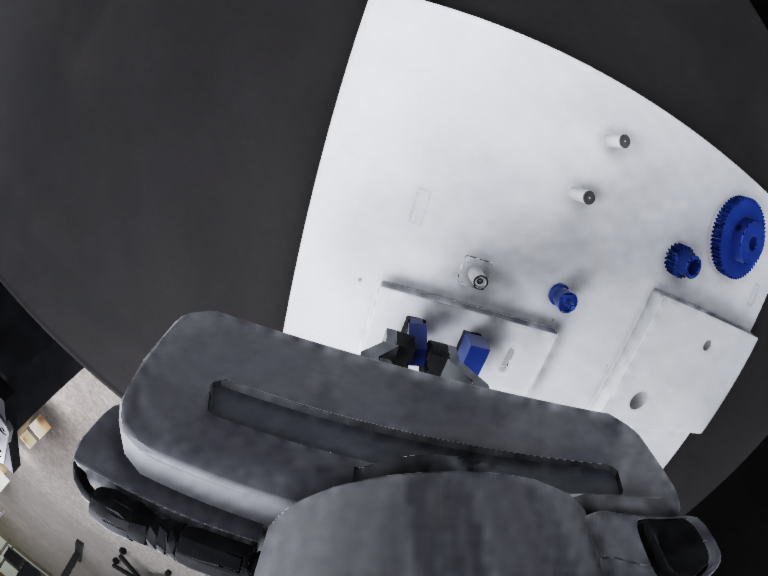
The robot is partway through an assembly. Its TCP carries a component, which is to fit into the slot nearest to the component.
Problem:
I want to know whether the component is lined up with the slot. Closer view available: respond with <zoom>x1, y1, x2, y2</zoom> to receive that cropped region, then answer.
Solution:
<zoom>360, 270, 460, 370</zoom>
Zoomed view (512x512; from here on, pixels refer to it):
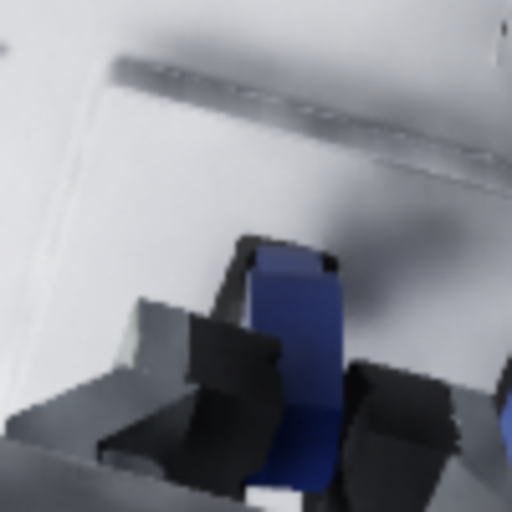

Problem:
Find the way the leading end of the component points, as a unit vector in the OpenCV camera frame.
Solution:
[0.03, -0.35, 0.94]

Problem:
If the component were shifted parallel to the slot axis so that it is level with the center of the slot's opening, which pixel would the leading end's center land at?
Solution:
[277, 295]

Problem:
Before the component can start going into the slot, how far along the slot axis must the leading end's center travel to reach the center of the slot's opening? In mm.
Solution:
6.7 mm

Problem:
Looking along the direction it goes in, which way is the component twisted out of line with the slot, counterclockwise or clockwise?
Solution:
It's twisted 12° counterclockwise out of line.

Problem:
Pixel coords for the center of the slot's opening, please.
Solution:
[259, 334]

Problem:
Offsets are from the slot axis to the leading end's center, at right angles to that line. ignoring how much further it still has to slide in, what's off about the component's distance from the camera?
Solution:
it's too close

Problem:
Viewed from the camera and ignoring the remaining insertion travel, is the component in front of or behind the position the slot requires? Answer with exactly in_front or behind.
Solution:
in_front

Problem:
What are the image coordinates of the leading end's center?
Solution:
[281, 322]

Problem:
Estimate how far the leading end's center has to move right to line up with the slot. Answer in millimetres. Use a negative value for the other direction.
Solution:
-2.6

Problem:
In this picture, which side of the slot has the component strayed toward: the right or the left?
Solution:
It has strayed toward the right.

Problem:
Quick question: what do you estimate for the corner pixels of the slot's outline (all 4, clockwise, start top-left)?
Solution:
[250, 248], [322, 267], [267, 416], [197, 399]

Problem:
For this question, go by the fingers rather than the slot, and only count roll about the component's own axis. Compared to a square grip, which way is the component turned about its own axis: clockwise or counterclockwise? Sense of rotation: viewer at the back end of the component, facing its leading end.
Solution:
counterclockwise

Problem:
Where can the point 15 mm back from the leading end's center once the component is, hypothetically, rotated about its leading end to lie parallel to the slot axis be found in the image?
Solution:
[288, 389]

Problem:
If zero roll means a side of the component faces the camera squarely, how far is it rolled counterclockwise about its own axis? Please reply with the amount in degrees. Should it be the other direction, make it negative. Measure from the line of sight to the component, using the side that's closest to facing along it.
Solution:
-10
